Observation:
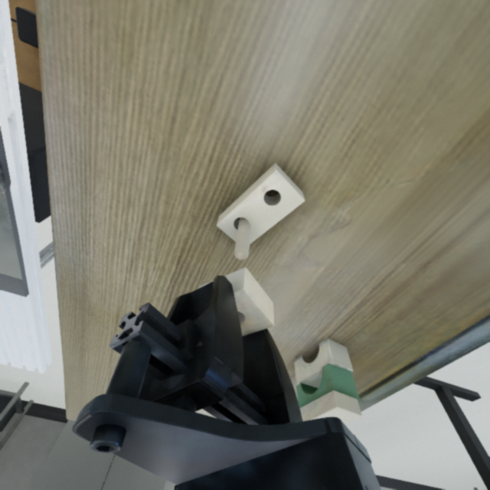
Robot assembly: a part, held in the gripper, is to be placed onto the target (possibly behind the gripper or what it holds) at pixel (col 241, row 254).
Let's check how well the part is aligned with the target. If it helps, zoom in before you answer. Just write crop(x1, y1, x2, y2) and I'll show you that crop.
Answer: crop(170, 210, 300, 340)
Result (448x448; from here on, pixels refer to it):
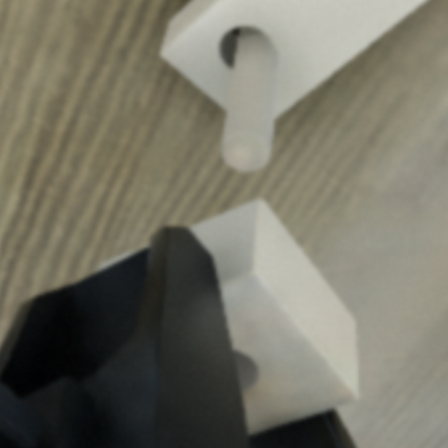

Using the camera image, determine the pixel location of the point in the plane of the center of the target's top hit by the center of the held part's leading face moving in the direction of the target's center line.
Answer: (244, 175)

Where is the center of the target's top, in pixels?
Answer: (245, 154)

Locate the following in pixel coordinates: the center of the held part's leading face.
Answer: (231, 292)

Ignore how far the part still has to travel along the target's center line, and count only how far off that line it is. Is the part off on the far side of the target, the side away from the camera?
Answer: Yes

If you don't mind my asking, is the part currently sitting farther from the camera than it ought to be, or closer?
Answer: farther

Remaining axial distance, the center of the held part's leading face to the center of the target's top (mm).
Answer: 28.8 mm

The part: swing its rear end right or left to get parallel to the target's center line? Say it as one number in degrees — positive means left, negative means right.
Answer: 0
